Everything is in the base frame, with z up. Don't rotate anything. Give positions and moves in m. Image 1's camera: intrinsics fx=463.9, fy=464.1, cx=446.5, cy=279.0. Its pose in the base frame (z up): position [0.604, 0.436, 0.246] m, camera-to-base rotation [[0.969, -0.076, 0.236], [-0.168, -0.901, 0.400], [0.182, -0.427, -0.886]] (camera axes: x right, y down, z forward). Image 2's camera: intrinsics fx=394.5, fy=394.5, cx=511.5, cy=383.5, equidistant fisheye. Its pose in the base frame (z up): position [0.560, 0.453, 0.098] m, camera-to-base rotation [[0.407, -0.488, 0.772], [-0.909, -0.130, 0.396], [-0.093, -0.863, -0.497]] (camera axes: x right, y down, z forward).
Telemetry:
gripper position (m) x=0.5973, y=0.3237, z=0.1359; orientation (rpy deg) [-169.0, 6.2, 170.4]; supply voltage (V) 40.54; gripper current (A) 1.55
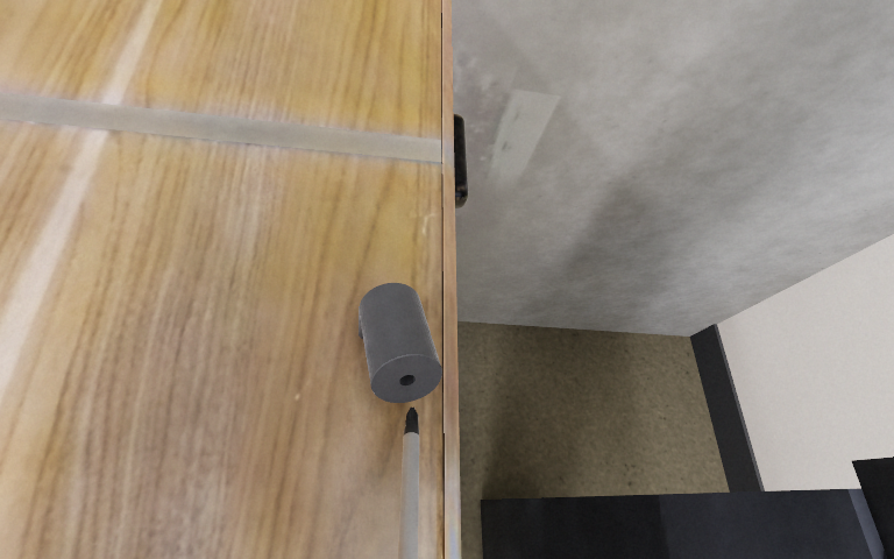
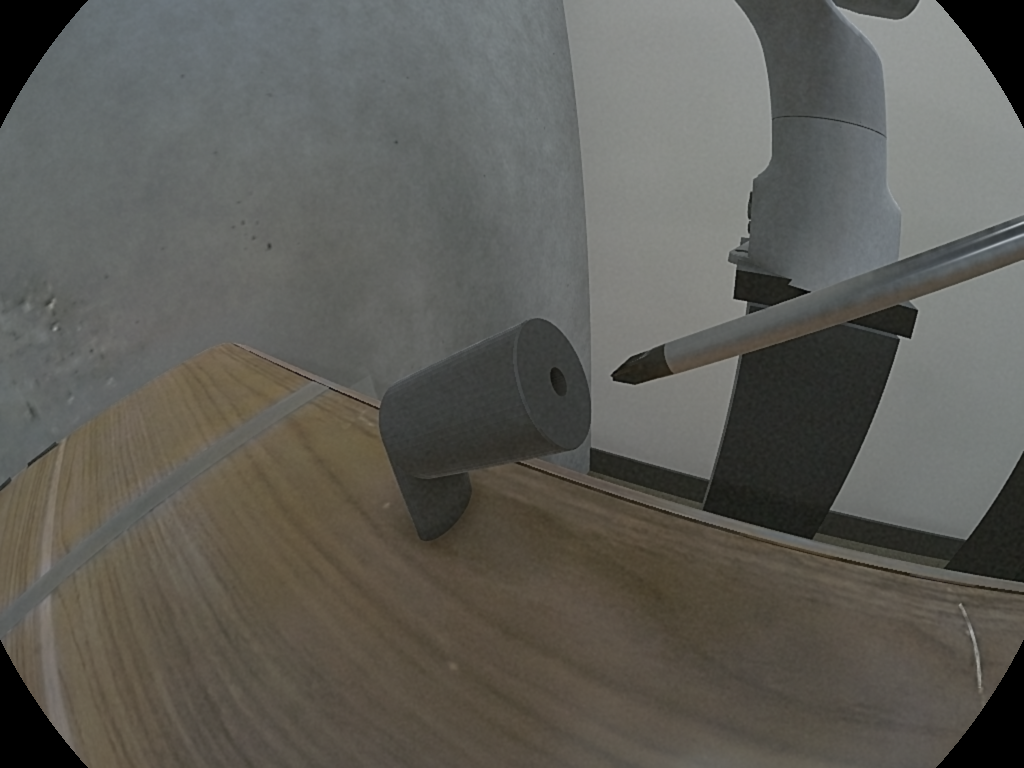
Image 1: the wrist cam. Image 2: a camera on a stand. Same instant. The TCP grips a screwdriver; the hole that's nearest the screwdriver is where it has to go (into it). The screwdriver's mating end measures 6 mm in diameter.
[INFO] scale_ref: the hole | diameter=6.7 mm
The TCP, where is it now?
x=0.5973, y=0.3237, z=0.1359
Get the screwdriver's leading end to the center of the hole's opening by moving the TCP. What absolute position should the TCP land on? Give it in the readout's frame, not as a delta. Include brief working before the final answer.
Now at x=0.5973, y=0.3237, z=0.1359
Move by x=0.0000, y=0.0118, z=-0.0030
x: 0.5973 + 0.0000 = 0.5973
y: 0.3237 + 0.0118 = 0.3355
z: 0.1359 - 0.0030 = 0.1329
=> x=0.5973, y=0.3355, z=0.1329
